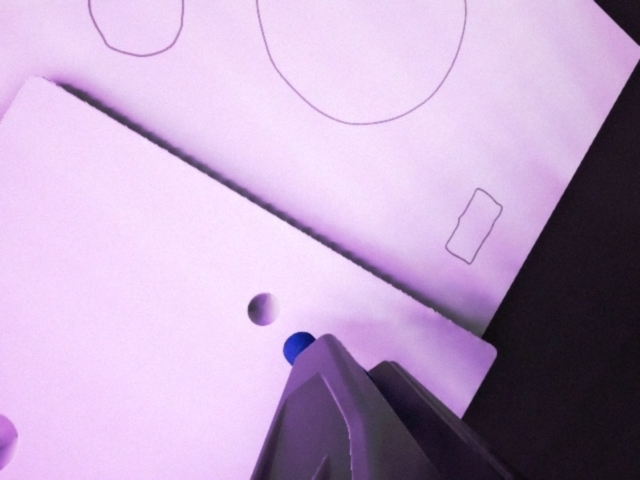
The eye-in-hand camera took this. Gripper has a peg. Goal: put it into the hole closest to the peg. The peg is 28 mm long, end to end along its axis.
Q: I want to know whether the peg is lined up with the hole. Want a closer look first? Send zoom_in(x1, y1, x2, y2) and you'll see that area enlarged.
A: zoom_in(220, 270, 350, 400)
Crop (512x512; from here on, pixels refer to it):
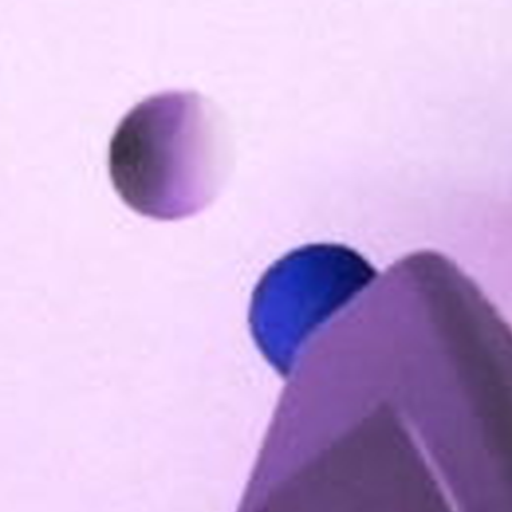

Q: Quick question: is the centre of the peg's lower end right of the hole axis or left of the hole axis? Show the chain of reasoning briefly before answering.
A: Leading end at [312, 305], hole at [175, 155]
Gap along the axis ≈ 26.3 mm
Pushed straight in, it lands at [189, 178]
Its miss has a component of 13.9 px right
Scale that way ≈ 14.51 px/mm
Offset = 13.9 / 14.51 = 1.0 mm
So: Right

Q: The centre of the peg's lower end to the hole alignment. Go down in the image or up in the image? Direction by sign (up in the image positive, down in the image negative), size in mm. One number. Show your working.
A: Leading end at [312, 305], hole at [175, 155]
Gap along the axis ≈ 26.3 mm
Pushed straight in, it lands at [189, 178]
Its miss has a component of 24.5 px down in the image
Scale that way ≈ 14.37 px/mm
Offset = 24.5 / 14.37 = 1.7 mm
So: 1.7

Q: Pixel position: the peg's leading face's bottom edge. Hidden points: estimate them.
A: [312, 371]

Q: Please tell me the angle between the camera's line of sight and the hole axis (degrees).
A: 22°

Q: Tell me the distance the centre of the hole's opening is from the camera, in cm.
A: 16.6 cm

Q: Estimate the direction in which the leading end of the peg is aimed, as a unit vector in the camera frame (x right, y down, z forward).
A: [-0.34, -0.17, 0.93]

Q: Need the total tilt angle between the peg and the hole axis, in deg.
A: 0°
